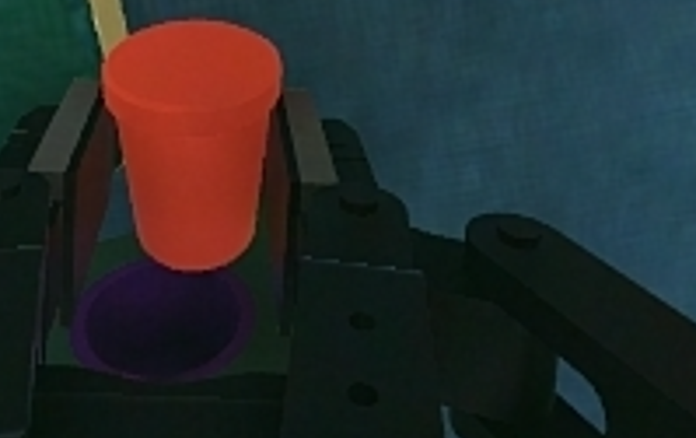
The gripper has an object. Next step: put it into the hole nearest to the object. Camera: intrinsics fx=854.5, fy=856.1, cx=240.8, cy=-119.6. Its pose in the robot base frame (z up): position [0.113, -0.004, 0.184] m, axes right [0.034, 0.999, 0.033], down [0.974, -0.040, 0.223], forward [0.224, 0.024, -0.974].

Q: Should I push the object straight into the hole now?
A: Not yet. Swing the object's tail end 5.0° away from the viewer, pivoting on its leading end. Shift the object 6.7 mm to the left and 1.6 mm toward the viewer. Then slide it straight in.

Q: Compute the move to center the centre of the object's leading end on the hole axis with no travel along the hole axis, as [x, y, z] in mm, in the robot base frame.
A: [0.0, -6.5, 2.1]

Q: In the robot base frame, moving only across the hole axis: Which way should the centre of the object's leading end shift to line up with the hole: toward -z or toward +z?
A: +z

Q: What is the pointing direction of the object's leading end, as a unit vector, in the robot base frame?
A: [1.00, -0.03, -0.09]

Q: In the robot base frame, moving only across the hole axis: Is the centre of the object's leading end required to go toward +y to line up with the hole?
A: no
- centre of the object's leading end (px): [196, 230]
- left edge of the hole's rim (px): [84, 323]
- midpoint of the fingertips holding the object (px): [188, 153]
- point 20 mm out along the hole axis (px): [156, 215]
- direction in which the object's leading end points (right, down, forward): [0.01, 0.95, 0.31]
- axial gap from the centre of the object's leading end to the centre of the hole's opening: 15.1 mm
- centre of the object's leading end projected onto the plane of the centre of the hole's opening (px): [200, 305]
